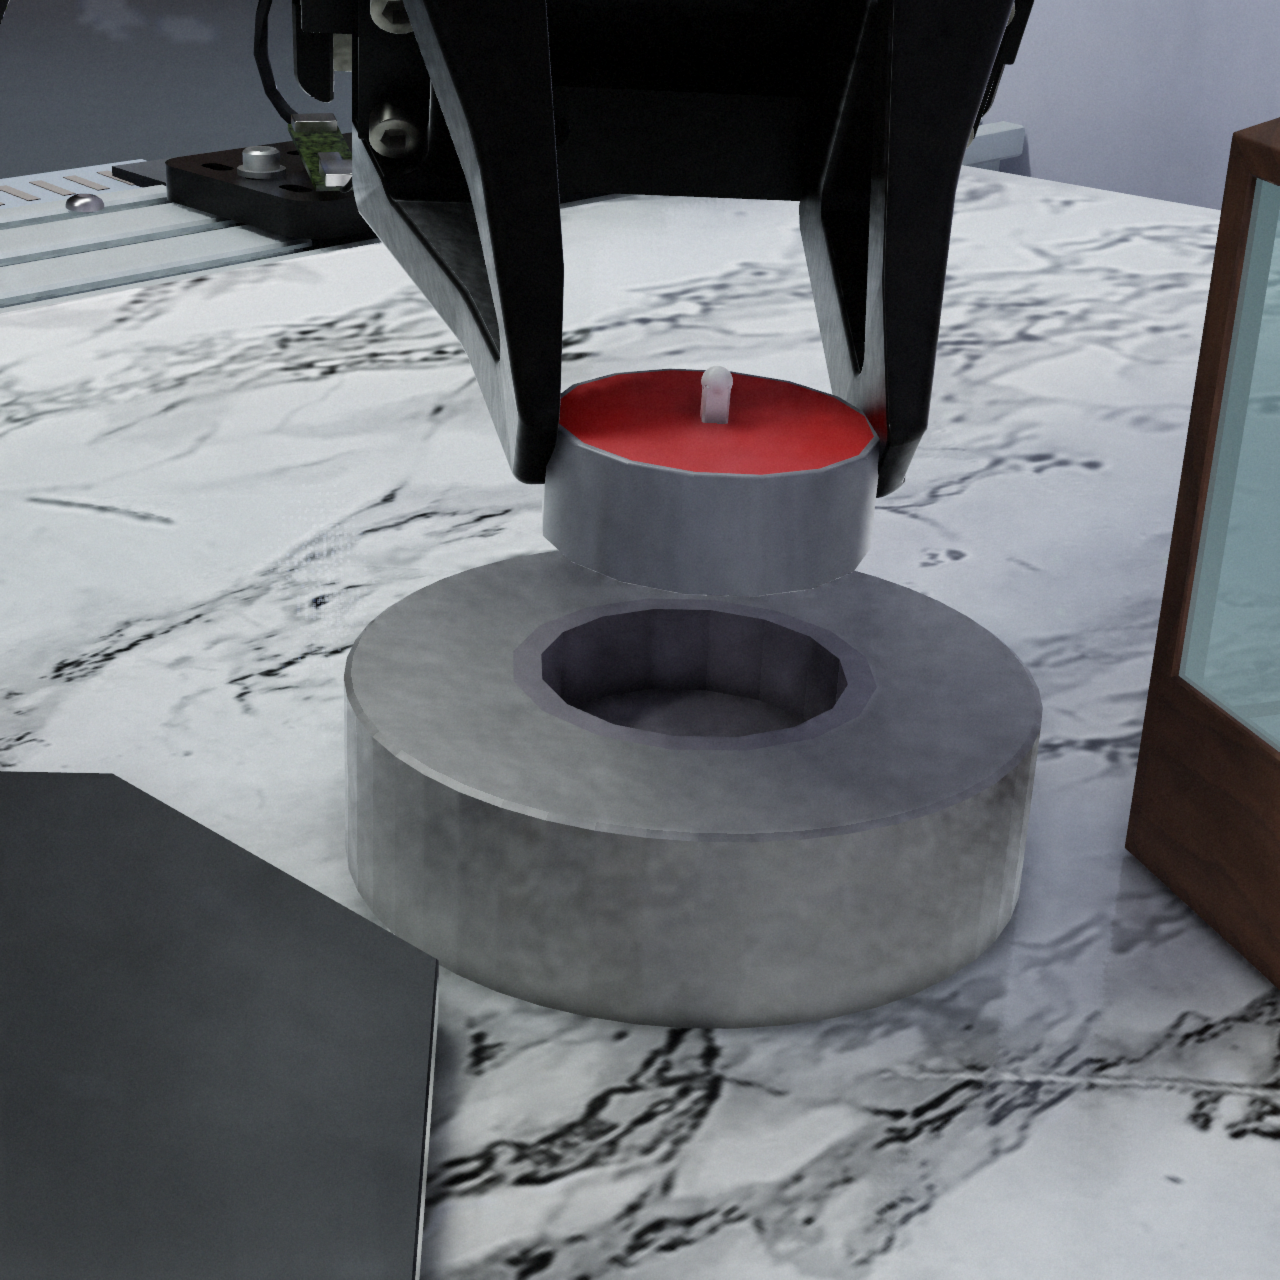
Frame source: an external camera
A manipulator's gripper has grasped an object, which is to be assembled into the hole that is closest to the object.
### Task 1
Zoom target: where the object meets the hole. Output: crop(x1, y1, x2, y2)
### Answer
crop(450, 470, 1180, 1200)
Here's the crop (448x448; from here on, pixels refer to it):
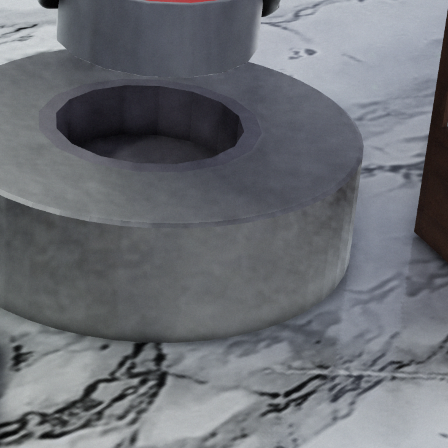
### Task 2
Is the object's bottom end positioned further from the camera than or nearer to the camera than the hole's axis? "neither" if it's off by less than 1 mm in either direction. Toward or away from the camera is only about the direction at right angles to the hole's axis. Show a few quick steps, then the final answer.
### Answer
Leading end at (156, 38), hole at (149, 122)
Gap along the axis ≈ 25.9 mm
Pushed straight in, it lands at (148, 160)
Its miss has a component of 38.2 px nearer to the camera
Scale that way ≈ 2.09 px/mm
Offset = 38.2 / 2.09 = 18.3 mm
So: Nearer
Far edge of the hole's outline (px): (151, 85)
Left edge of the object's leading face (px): (55, 30)
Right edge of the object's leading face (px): (257, 46)
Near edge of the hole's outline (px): (146, 164)
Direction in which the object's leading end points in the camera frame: [-0.07, 0.91, 0.41]
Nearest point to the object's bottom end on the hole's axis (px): (156, 6)
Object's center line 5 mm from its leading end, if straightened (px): (157, 13)
